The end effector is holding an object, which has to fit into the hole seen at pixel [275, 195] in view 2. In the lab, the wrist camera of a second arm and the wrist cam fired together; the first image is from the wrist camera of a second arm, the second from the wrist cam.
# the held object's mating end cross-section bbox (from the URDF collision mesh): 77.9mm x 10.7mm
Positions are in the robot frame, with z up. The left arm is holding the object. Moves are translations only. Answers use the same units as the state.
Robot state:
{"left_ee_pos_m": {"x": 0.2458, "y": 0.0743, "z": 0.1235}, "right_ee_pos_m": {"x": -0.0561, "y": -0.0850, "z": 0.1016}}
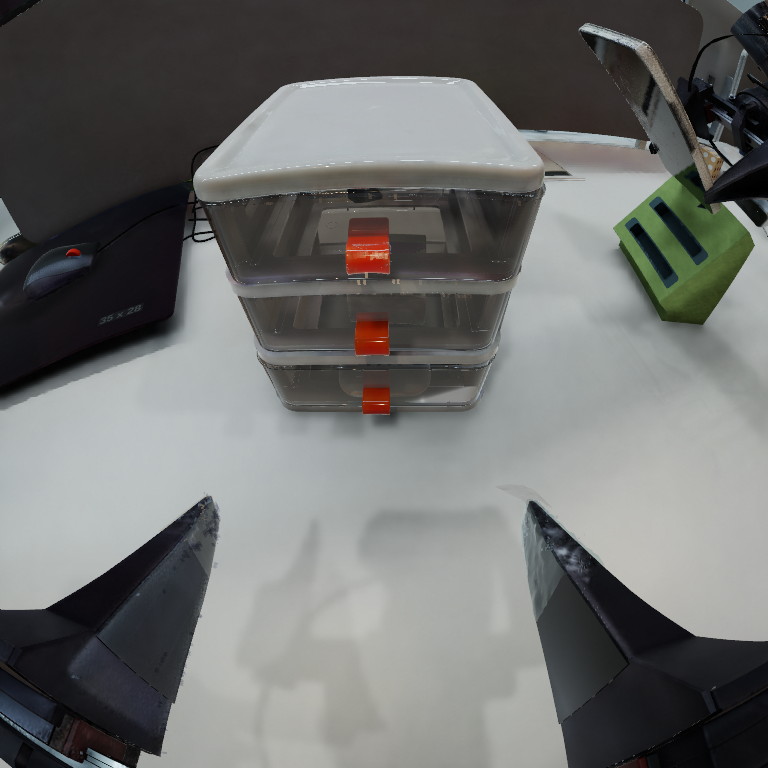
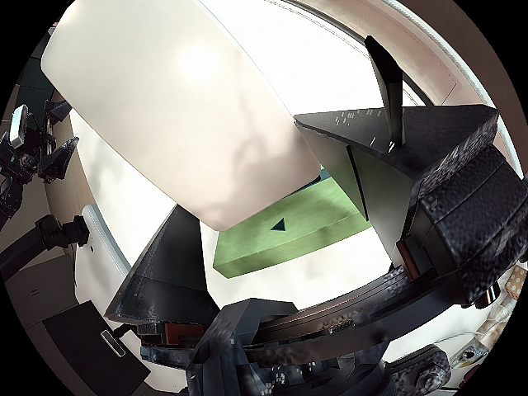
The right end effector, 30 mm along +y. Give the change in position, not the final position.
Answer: {"x": 0.0000, "y": 0.0300, "z": 0.0000}
